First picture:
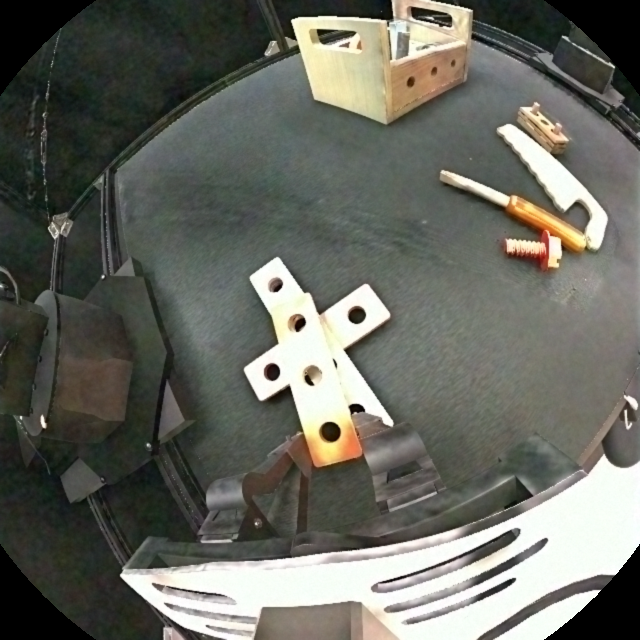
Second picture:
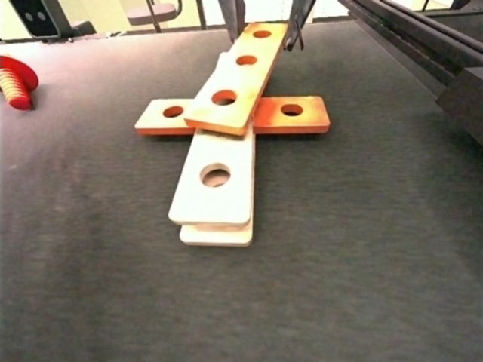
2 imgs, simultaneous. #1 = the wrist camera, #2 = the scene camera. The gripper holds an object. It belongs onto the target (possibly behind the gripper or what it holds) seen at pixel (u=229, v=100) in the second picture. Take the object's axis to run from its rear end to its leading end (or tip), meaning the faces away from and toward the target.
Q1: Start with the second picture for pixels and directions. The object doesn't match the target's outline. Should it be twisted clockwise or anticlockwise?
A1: anticlockwise
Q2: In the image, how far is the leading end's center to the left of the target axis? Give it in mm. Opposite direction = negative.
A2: -12
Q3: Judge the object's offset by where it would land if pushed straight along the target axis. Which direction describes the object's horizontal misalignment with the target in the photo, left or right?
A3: Right
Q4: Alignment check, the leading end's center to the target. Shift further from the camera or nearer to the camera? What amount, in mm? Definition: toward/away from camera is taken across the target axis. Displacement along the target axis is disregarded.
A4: 19 mm nearer
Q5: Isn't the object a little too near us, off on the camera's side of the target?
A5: No
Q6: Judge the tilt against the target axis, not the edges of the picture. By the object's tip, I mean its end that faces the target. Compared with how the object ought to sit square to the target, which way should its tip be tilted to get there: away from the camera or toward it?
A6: Toward it
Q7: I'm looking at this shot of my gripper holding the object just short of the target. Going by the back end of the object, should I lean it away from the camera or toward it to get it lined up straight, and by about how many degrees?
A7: Away from the camera, 4°
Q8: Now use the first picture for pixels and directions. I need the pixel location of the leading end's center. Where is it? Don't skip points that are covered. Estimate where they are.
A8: (313, 377)
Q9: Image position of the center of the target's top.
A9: (313, 344)
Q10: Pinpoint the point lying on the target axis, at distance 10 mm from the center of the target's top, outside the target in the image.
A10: (309, 341)
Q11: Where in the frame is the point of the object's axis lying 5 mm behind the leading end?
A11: (311, 376)
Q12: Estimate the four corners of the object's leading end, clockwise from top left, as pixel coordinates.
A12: (272, 310), (311, 294), (364, 453), (317, 466)
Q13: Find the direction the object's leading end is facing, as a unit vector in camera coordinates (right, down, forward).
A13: [0.24, 0.32, 0.92]
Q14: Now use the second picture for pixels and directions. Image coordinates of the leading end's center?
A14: (247, 69)
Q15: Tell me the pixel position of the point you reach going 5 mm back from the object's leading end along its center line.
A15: (247, 60)
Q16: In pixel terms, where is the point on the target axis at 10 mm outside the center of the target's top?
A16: (226, 82)
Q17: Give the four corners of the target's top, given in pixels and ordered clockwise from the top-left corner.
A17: (220, 52), (255, 50), (251, 223), (164, 221)
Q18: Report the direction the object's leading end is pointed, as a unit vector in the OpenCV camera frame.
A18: [0.08, 0.52, 0.85]
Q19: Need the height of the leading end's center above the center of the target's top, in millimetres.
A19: 8
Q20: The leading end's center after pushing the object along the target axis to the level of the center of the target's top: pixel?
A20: (248, 82)
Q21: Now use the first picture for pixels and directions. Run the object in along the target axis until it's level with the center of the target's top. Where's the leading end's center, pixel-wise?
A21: (316, 377)
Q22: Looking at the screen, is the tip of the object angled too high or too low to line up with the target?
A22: Too low
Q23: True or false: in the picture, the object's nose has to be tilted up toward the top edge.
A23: True
